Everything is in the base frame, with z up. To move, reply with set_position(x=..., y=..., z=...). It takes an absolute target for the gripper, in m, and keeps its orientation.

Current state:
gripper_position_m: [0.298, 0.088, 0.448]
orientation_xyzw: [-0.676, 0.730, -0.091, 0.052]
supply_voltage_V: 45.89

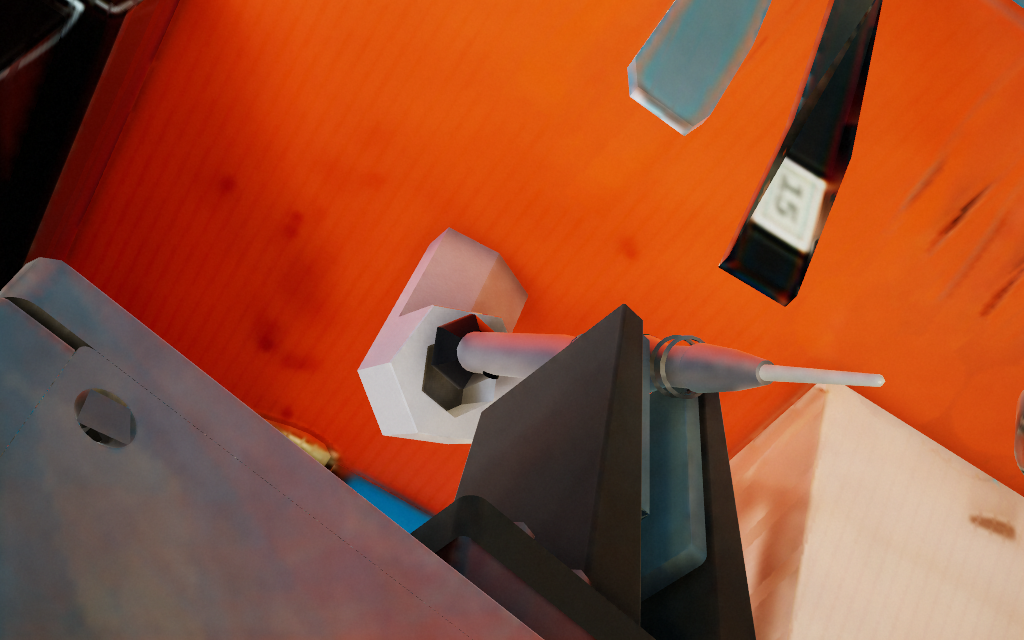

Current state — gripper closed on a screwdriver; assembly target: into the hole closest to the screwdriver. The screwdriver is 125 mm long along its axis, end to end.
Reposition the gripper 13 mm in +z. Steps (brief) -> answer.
Now at [0.298, 0.088, 0.448]
Move by [0.000, 0.000, 0.013]
x: 0.298 + 0.000 = 0.298
y: 0.088 + 0.000 = 0.088
z: 0.448 + 0.013 = 0.461
=> set_position(x=0.298, y=0.088, z=0.461)
